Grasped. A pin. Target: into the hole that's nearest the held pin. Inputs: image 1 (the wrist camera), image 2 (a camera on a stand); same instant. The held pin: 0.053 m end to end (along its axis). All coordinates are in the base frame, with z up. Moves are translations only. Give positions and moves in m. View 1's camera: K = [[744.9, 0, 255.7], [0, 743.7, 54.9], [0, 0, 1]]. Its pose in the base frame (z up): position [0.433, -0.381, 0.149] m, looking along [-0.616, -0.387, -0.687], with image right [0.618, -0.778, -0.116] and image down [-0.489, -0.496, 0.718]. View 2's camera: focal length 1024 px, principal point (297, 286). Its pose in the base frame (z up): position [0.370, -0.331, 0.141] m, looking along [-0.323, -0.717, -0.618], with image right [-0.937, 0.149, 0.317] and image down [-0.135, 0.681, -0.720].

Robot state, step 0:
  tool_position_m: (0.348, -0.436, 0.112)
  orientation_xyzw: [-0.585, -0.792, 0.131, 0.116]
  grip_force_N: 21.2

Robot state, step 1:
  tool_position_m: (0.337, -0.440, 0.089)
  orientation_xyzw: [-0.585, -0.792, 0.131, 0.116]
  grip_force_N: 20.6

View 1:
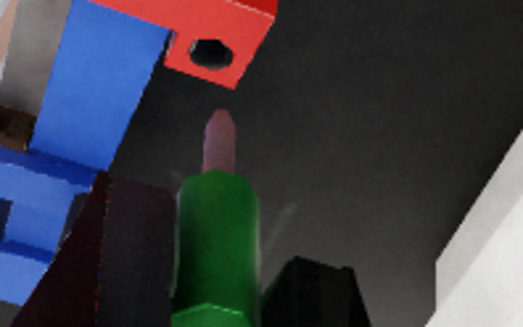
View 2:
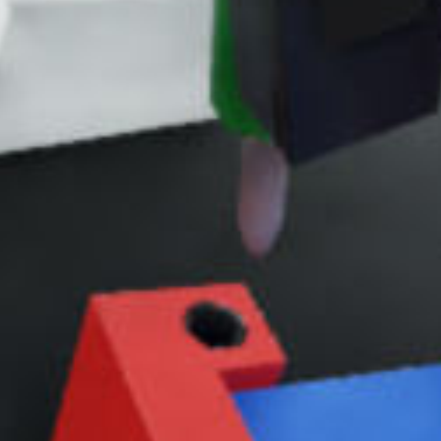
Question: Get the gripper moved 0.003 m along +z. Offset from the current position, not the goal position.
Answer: (0.000, 0.000, 0.003)
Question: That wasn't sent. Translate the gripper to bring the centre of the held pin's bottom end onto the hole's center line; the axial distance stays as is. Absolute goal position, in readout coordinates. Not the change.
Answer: (0.342, -0.432, 0.089)
